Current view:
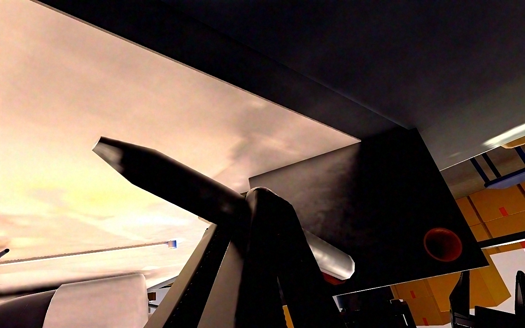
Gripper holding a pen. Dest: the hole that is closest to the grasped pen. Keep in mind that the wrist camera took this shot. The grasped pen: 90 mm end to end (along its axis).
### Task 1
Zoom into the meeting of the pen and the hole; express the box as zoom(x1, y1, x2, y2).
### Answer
zoom(300, 228, 400, 328)
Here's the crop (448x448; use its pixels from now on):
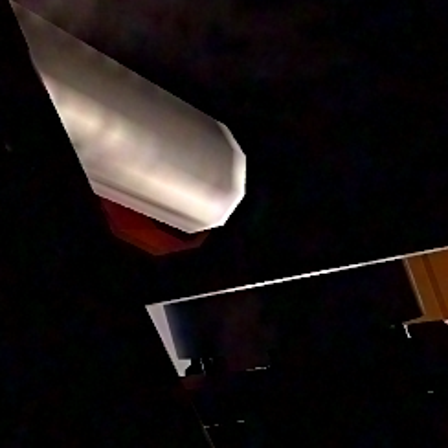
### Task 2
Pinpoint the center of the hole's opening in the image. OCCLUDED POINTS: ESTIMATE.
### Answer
(156, 179)
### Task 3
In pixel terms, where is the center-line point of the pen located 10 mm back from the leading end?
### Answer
(132, 141)
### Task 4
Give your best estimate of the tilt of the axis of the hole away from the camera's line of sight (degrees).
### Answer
6.8°
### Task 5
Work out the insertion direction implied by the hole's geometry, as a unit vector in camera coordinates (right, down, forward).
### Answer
[0.35, 0.37, 0.86]
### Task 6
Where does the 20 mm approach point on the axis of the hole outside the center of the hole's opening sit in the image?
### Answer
(123, 170)
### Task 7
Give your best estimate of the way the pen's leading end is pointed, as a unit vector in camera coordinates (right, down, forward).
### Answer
[0.66, 0.47, 0.59]
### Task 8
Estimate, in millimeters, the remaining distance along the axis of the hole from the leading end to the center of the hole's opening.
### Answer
Unclear from nearly end-on: about 0 to 8 mm. A look from the side would settle it.
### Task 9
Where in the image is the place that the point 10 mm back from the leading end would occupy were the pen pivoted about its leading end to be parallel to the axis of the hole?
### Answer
(180, 167)
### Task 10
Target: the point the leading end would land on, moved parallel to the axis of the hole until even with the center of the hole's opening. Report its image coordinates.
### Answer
(197, 174)
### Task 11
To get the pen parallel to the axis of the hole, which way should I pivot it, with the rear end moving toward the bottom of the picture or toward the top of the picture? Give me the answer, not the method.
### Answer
Down
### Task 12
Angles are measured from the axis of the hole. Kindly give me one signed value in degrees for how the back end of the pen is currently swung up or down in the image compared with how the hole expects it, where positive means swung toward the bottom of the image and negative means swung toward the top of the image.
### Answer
-11.5°
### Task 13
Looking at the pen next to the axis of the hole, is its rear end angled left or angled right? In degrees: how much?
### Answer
Left, 21.1°
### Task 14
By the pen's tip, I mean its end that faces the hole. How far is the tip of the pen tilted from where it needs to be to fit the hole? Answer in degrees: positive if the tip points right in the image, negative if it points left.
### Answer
+21.1°
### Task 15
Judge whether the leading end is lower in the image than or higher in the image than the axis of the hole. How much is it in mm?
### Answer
Higher, 0.4 mm
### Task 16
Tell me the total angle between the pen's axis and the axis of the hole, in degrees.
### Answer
24.3°
